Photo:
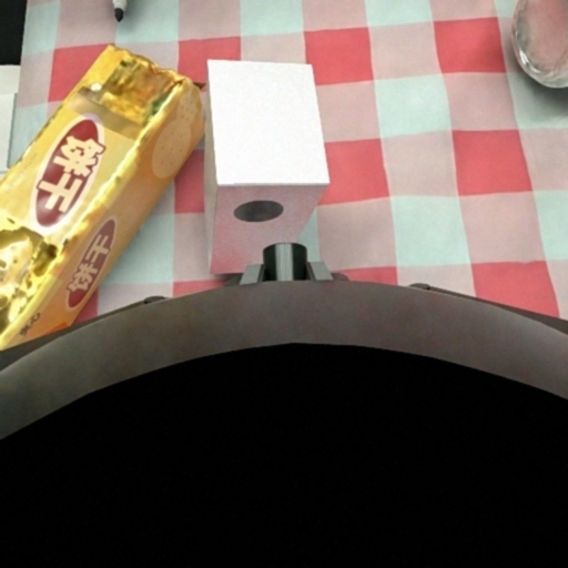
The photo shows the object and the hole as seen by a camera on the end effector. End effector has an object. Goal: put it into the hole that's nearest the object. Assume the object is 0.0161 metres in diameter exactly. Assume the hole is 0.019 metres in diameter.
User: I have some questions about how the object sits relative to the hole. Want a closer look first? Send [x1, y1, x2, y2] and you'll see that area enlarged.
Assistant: [210, 160, 370, 320]
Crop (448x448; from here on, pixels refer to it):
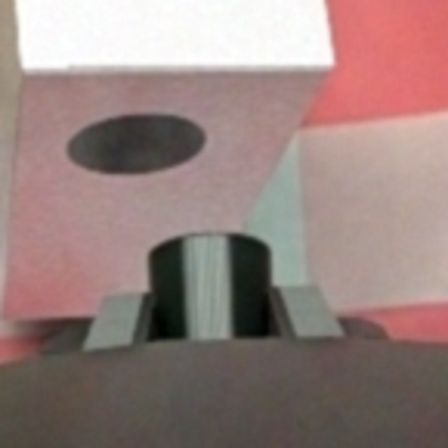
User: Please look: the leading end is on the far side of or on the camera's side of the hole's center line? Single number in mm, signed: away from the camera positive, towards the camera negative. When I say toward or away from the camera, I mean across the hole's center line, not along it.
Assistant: -3.7
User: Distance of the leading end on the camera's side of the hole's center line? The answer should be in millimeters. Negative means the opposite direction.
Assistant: 3.7
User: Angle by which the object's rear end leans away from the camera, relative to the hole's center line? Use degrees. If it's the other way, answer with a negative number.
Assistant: 0
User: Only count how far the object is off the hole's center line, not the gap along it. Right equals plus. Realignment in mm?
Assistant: -8.0 mm
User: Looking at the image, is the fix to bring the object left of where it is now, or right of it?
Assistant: The fix is to bring it left.
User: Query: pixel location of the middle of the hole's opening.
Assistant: (136,145)
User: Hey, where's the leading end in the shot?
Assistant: (209,253)
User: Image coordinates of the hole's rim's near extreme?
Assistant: (131,114)
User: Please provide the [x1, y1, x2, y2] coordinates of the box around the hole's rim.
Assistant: [66, 113, 206, 175]
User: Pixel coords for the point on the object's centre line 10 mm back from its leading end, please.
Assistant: (213,328)
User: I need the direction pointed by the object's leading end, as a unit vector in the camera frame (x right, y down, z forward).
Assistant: [-0.05, -0.96, 0.27]
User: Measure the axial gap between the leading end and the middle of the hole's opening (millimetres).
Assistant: 17.7 mm
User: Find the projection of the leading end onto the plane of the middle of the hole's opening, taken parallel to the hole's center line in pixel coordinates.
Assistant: (194,127)
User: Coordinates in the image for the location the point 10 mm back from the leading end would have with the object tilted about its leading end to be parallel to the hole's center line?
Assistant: (217,327)
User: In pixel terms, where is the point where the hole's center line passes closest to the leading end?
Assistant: (149,269)
